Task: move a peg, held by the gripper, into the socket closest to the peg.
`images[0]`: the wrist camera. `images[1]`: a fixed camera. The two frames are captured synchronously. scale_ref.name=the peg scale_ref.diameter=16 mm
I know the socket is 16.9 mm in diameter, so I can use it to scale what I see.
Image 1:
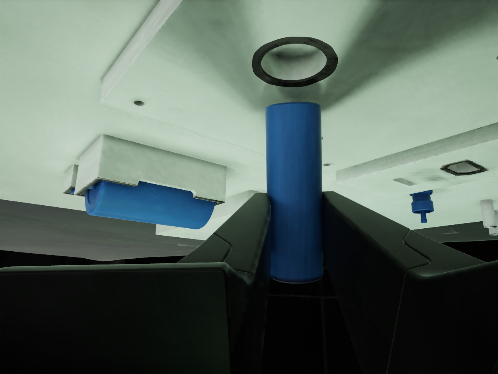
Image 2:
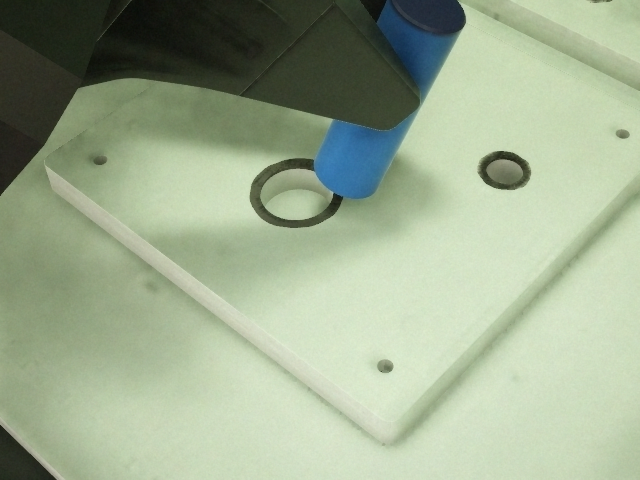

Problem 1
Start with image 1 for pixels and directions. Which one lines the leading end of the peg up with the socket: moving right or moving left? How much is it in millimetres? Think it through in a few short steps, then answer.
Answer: Leading end at (292, 106), socket at (293, 64)
Gap along the axis ≈ 5.8 mm
Pushed straight in, it lands at (292, 88)
Its miss has a component of 1.1 px left
Scale that way ≈ 3.65 px/mm
Offset = 1.1 / 3.65 = 0.3 mm
Answer: right, 0.3 mm
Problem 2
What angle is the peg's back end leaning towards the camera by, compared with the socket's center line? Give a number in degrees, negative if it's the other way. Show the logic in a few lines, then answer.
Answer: If it were straight, the peg would be seen about 62° from end-on
It's seen about 82° from end-on
Its back end leans 82 - 62 = 20° away from the camera, so its leading end points towards the camera
Answer: -20
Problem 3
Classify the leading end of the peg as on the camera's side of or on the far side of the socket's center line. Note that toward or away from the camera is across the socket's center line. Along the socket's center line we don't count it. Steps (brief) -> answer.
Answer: Image 1: leading end at (292, 106), socket at (293, 64)
Image 2: leading end at (346, 174), socket at (296, 192)
Let g be the gap along the axis, d the offset away from image 1's camera, and s the offset to the right in image 1
s ≈ -0.3 mm
In image 1 it looks 11.3 mm out along the axis: 0.83 g + 0.56 d = 11.3
In image 2 it looks 11.6 mm across the axis (right is positive): 1.0 d + 0.02 s = 11.6
Solving: g = 5.8 mm, d = 11.6 mm
Answer: far side
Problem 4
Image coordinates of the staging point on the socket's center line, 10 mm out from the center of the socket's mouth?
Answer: (293, 99)
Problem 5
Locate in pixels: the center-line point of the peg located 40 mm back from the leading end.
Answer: (295, 244)
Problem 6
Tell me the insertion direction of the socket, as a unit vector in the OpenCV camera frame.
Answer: [0.02, -0.96, 0.28]
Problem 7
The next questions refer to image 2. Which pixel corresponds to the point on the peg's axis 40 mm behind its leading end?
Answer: (411, 41)
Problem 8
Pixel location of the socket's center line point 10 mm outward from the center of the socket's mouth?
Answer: (294, 162)
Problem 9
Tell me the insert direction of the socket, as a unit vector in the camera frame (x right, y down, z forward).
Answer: [0.02, 0.65, 0.76]
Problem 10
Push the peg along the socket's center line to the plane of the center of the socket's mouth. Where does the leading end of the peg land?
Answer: (346, 191)
